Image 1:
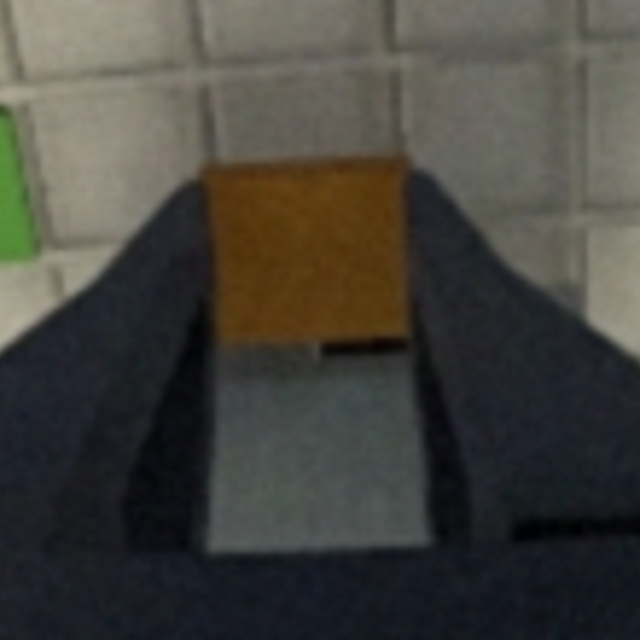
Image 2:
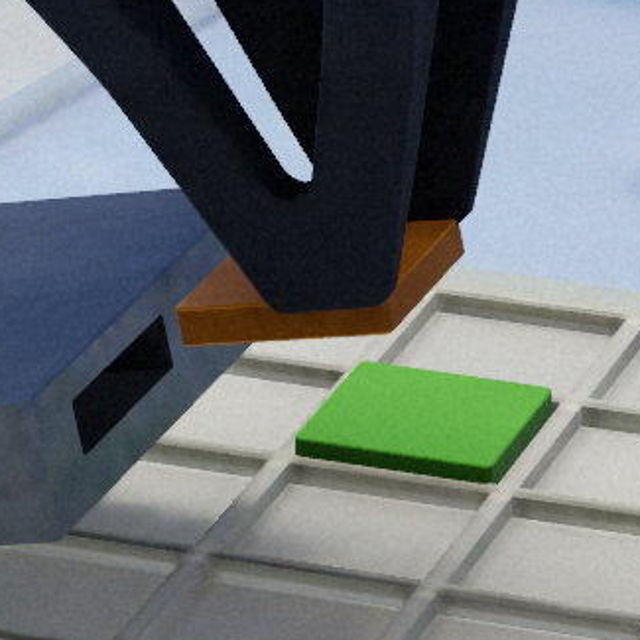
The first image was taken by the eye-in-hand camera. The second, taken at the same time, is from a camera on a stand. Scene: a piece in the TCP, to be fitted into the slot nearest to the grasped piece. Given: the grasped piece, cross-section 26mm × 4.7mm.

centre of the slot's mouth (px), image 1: (415,335)
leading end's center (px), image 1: (318,329)
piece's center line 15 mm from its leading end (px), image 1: (310,241)
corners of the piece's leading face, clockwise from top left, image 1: (219,322), (416,312), (418,336), (218,347)
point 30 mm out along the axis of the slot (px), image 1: (408,160)
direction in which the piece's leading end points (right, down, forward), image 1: [0.11, 0.72, 0.69]
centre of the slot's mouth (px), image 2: (123,383)
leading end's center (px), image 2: (217,287)
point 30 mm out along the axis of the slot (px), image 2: (366,366)
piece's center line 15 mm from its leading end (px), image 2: (337,279)
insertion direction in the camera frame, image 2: [-0.91, 0.06, 0.40]
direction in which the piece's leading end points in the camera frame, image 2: [-0.91, 0.05, 0.41]
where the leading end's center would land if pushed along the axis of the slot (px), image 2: (152,292)
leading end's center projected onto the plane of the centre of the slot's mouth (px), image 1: (322,373)
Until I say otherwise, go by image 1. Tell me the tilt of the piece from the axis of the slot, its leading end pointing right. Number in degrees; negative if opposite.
-1
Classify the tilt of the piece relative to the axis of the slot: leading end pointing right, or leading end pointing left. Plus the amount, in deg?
1° left
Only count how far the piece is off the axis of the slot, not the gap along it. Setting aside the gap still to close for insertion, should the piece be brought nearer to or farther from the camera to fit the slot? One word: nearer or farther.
farther
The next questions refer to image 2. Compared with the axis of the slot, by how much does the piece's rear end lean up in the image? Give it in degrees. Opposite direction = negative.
-1
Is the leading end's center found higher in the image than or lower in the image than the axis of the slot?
higher
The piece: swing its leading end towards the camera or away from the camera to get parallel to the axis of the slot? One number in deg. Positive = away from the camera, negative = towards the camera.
0
